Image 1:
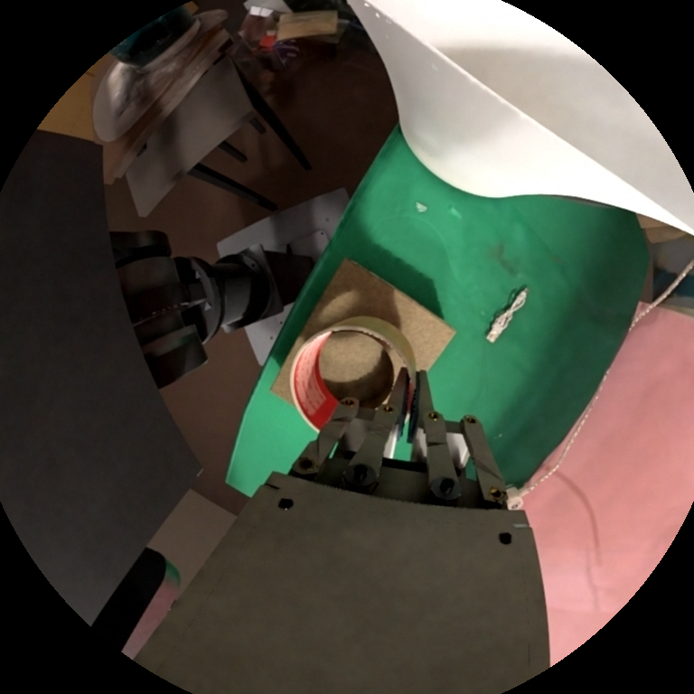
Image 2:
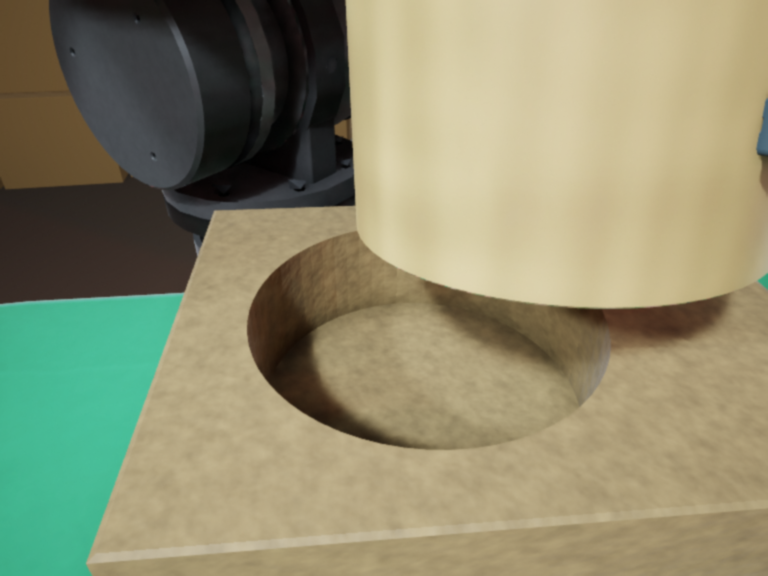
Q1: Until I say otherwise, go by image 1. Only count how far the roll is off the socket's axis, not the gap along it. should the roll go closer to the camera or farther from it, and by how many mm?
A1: farther from the camera, 21 mm
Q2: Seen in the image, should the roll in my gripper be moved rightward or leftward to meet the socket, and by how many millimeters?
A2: Leftward, 12 mm
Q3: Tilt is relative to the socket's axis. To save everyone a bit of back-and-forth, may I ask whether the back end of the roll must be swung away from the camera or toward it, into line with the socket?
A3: Away
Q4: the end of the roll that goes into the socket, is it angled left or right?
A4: right
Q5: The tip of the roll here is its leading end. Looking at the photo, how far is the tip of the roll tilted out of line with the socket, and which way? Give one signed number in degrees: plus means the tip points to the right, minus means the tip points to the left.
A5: 9°
